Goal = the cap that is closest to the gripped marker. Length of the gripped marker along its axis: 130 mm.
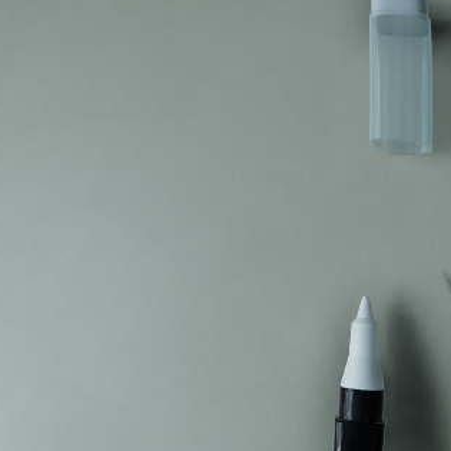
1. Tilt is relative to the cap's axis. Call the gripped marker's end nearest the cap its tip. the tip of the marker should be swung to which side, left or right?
right
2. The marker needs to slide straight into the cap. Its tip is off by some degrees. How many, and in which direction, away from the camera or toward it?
11 degrees, away from the camera.
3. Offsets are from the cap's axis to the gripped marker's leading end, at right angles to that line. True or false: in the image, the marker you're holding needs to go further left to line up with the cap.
False
